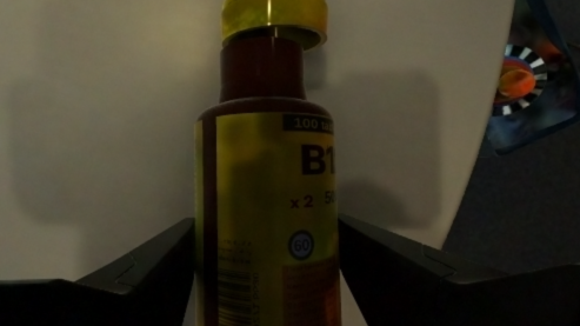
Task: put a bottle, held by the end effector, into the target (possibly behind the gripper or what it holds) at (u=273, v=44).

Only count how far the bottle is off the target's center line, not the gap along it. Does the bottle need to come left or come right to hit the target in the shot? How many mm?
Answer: Right, 4.8 mm
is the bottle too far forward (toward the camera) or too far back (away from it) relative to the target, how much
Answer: too far forward, 3.5 mm
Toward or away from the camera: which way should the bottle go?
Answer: Away from the camera
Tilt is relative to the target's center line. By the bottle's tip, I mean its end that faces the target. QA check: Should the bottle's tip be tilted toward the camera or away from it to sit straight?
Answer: The tip should be tilted 7° toward the camera.
